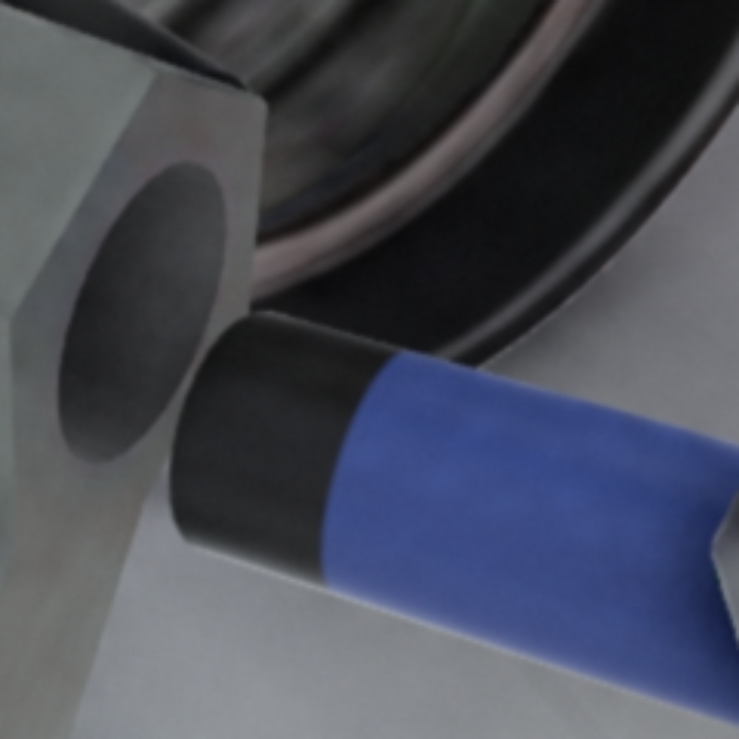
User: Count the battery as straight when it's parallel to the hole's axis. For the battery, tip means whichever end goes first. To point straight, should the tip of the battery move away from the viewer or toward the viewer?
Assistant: toward

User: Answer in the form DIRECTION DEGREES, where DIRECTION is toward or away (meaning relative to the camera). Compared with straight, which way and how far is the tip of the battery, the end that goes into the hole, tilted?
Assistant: away 3

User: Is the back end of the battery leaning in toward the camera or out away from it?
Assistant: toward

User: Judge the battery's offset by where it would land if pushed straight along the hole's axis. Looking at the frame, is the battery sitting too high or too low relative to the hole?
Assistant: Too low

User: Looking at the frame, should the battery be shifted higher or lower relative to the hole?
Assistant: Higher

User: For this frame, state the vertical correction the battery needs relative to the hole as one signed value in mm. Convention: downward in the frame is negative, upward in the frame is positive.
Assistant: +4.3 mm

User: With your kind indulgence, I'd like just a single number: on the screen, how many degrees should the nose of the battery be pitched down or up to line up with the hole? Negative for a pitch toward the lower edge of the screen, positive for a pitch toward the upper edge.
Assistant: +5°

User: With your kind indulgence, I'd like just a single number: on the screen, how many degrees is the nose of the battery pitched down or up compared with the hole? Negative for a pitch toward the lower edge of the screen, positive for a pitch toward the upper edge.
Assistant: -5°

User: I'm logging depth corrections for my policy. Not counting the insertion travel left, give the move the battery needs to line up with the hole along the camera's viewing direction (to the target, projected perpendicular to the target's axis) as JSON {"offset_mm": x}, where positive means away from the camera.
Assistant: {"offset_mm": -4.0}

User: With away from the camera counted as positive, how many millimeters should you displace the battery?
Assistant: -4.0 mm

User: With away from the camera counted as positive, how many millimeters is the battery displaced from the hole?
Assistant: 4.0 mm
